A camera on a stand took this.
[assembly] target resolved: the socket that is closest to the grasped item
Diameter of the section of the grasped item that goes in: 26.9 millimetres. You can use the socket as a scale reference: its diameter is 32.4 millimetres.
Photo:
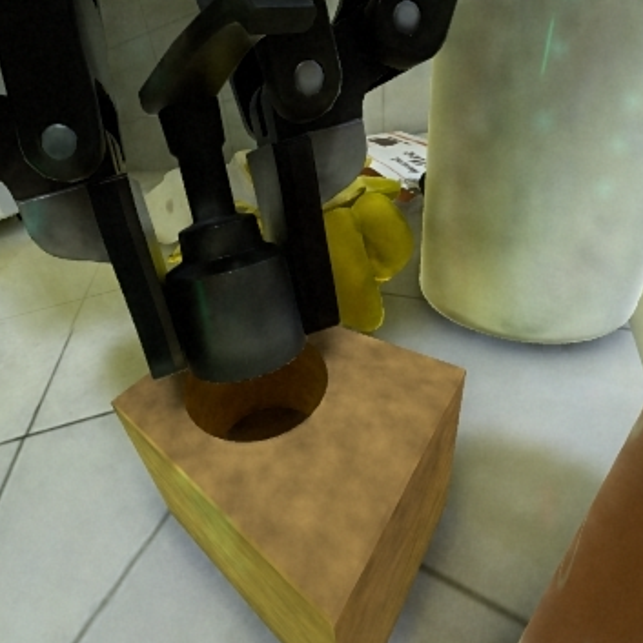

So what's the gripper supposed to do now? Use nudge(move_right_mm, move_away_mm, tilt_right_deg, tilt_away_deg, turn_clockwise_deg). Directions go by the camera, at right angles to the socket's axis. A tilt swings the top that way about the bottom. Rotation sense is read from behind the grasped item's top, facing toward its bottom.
nudge(-0.1, -2.0, 1, -16, 0)
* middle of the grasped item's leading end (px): [247, 350]
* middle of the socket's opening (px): [253, 376]
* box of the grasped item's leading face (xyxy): [188, 324, 307, 385]
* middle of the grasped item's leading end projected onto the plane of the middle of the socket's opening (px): [252, 370]
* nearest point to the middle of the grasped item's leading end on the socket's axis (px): [248, 356]
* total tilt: 16°
